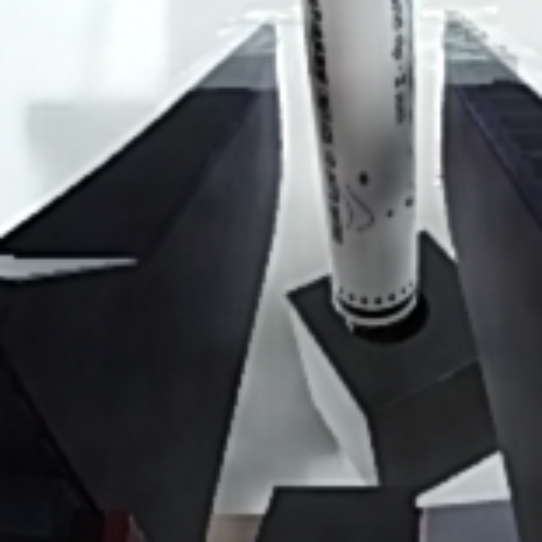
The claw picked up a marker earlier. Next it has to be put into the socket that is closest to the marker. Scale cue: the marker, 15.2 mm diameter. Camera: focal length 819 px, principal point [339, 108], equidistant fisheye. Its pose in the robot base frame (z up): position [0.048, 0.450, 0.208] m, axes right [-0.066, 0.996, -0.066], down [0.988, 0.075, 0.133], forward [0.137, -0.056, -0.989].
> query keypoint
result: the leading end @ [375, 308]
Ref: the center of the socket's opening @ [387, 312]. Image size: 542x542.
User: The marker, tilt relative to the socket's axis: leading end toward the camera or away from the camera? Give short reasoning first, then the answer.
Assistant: Leading end at [375, 308]
50 mm back along its center line: [363, 96]
If it were straight, that would be at [342, 85]
The difference has a component of 12.3 px toward the camera
At about 3.82 px/mm, that's 12.3 / 3.82 = 3.2 mm
Its tail end leans asin(3.2 / 50) = 4° that way, so its leading end points away from the camera
So: away
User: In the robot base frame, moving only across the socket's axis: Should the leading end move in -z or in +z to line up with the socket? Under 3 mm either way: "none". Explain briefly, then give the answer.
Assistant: Move right ≈ 2.1 mm, along [-0.21, 0.98, -0.07]
Move away from the camera ≈ 8.7 mm, along [-0.44, -0.16, -0.88]
z: 2.1 × -0.07 + 8.7 × -0.88 = -7.8 mm
So: -z
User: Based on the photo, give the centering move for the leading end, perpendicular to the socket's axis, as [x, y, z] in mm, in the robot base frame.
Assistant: [-4.3, 0.7, -7.8]
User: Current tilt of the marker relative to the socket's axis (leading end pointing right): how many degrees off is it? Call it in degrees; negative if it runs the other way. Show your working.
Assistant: Leading end at [375, 308]
50 mm back along its center line: [363, 96]
If it were straight, that would be at [342, 85]
The difference has a component of 18.6 px right
At about 6.86 px/mm, that's 18.6 / 6.86 = 2.7 mm
Its tail end leans asin(2.7 / 50) = 3° that way, so its leading end points left
So: -3
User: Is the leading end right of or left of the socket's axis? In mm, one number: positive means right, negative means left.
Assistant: -2.1
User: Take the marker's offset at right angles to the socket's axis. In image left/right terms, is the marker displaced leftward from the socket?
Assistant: Yes
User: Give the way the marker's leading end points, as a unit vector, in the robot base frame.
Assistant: [0.85, 0.09, -0.52]
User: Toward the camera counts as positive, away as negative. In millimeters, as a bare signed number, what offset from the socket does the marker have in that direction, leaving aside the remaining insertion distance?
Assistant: 8.7
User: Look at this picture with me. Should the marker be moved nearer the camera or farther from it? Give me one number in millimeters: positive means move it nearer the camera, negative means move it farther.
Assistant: -8.7 mm
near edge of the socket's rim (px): [392, 344]
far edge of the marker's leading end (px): [372, 282]
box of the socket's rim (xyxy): [346, 282, 428, 344]
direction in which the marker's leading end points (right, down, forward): [0.07, 0.78, 0.62]
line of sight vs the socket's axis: 41°
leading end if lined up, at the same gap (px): [382, 273]
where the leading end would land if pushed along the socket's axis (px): [381, 346]
